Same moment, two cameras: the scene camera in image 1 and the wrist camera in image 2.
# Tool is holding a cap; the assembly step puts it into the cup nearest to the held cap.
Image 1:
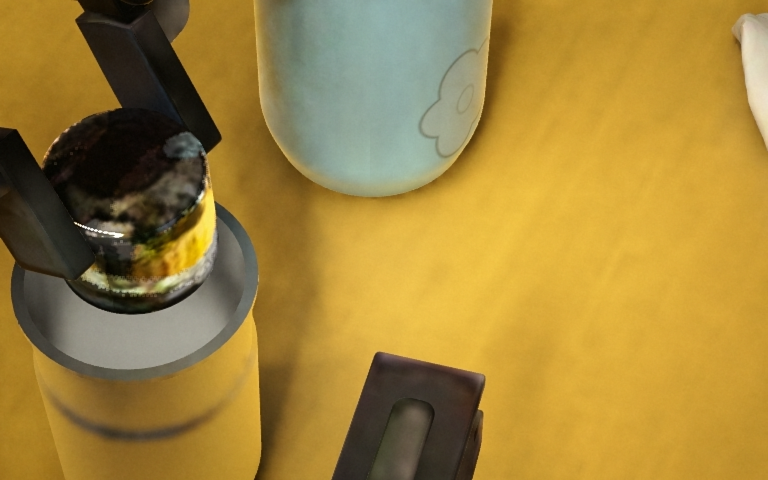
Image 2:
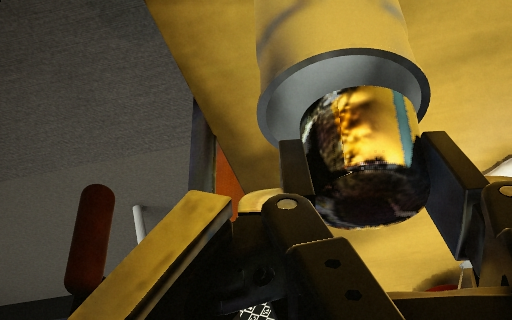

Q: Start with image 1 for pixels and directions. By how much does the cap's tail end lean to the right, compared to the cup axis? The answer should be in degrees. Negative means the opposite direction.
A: -2
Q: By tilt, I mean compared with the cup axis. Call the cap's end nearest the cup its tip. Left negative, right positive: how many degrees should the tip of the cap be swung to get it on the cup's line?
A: -2°
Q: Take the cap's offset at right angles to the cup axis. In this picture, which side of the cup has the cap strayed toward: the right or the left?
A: It has strayed toward the right.
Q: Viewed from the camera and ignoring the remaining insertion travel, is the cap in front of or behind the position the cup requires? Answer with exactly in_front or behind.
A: behind
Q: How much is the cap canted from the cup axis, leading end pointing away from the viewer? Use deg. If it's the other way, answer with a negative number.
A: 2
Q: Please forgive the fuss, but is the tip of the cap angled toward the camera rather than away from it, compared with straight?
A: No
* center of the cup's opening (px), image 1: (135,279)
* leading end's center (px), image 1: (138,248)
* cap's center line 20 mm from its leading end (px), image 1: (127,197)
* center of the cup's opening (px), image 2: (342,109)
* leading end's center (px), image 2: (356,123)
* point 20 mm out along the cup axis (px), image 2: (351,157)
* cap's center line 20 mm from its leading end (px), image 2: (363,173)
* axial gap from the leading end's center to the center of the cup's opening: 7.2 mm
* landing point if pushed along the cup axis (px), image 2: (353,106)
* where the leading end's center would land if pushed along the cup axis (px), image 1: (141,266)
